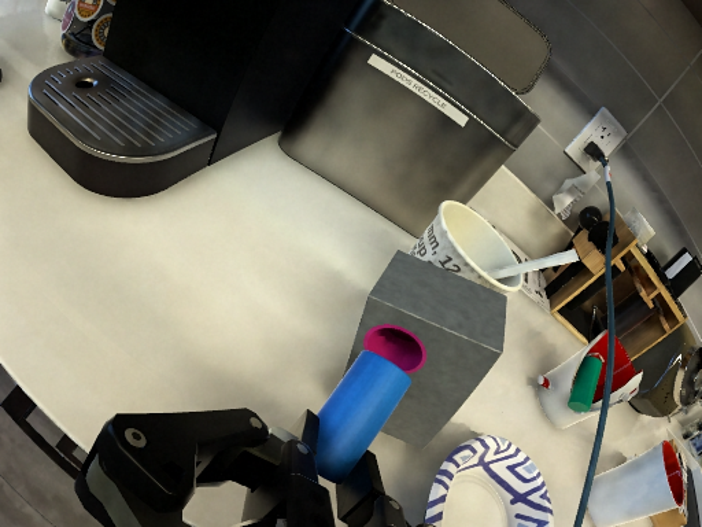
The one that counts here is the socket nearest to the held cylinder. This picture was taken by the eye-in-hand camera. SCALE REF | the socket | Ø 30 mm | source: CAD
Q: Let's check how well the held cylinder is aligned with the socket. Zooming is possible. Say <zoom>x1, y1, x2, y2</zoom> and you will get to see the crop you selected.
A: <zoom>250, 287, 490, 527</zoom>
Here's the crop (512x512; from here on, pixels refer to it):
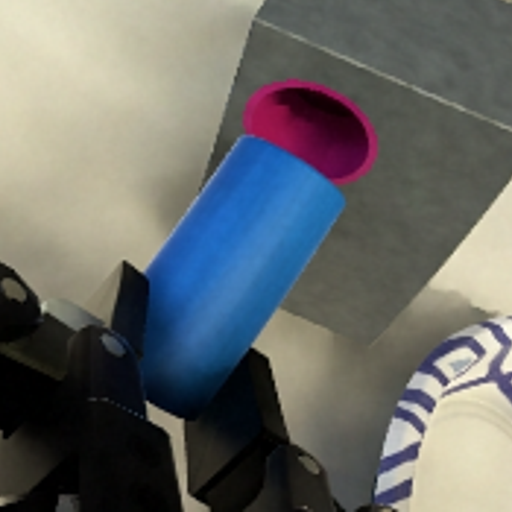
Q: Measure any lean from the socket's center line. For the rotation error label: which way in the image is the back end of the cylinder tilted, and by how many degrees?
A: Left, 8.0°
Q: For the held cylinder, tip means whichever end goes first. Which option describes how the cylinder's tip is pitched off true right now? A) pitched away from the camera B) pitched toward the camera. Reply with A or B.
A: B
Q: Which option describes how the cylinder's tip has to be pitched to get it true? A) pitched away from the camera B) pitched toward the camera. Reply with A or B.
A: A
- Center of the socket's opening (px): (309, 136)
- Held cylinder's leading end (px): (293, 169)
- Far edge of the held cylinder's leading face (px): (292, 182)
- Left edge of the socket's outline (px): (253, 110)
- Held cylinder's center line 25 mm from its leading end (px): (232, 258)
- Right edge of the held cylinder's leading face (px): (346, 202)
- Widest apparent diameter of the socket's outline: 123 px
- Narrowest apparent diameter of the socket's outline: 85 px
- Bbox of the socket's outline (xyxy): [251, 87, 368, 179]
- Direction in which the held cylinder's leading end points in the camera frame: [0.56, -0.74, 0.37]
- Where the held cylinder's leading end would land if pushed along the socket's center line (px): (308, 137)
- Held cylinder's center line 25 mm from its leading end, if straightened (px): (254, 249)
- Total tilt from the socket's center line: 30.3°
